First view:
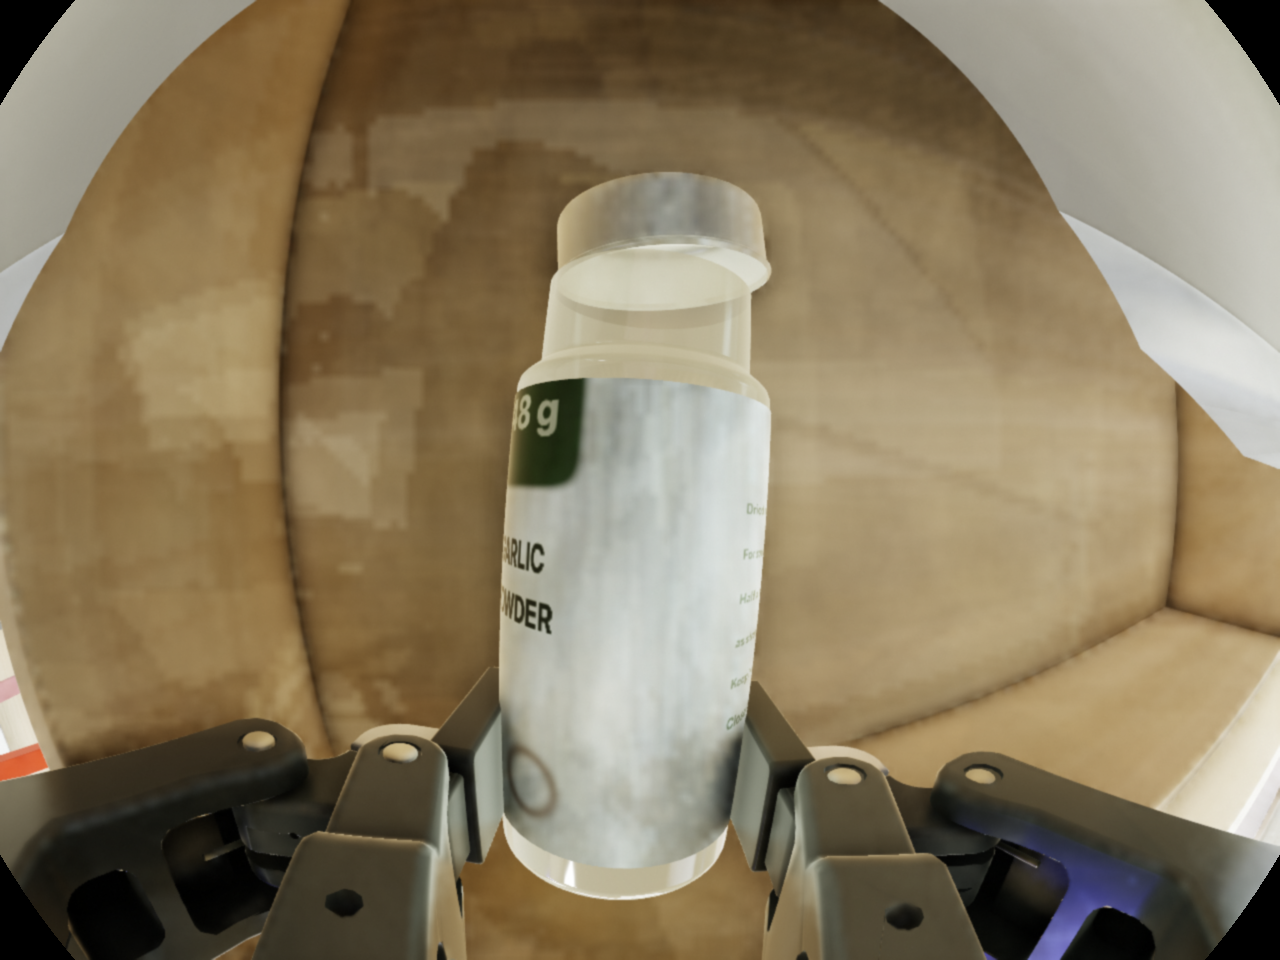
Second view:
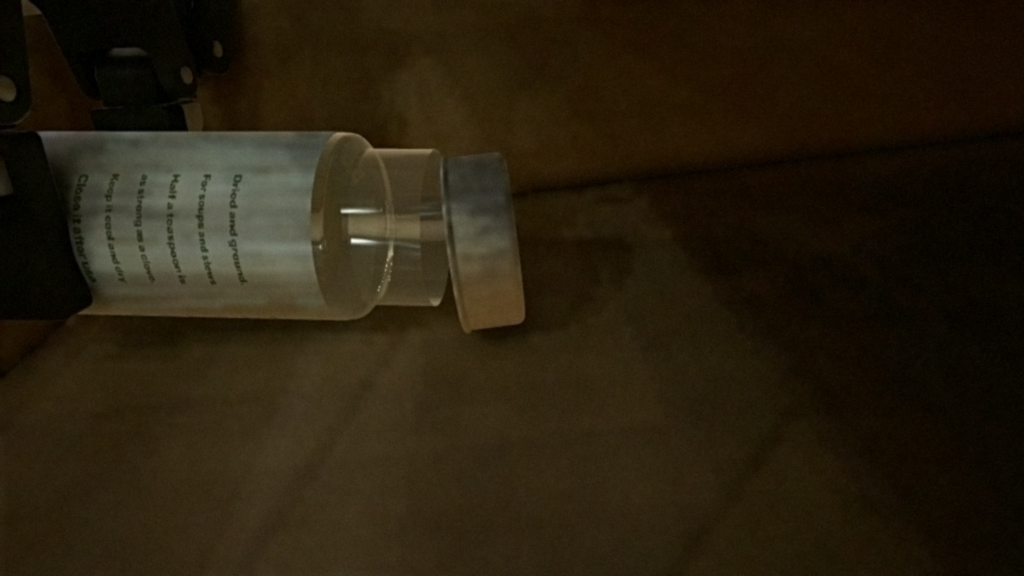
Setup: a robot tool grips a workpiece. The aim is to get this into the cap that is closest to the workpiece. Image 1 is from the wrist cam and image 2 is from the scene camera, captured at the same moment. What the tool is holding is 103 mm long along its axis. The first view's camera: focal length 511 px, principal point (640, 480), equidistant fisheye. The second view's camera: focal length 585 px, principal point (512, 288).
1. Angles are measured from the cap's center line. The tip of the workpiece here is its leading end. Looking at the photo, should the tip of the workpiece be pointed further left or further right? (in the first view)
It should be pointed further left.
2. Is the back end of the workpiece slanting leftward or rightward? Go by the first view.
It slants leftward.
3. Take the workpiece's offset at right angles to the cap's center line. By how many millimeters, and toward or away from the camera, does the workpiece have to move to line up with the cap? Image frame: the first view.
4.0 mm away from the camera.
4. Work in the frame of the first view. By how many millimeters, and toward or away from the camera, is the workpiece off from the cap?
4.0 mm toward the camera.
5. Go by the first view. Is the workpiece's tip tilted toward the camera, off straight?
No.
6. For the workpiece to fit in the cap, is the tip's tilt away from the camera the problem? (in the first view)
Yes
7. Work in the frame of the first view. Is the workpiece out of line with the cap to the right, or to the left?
left
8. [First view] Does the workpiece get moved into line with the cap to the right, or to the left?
right
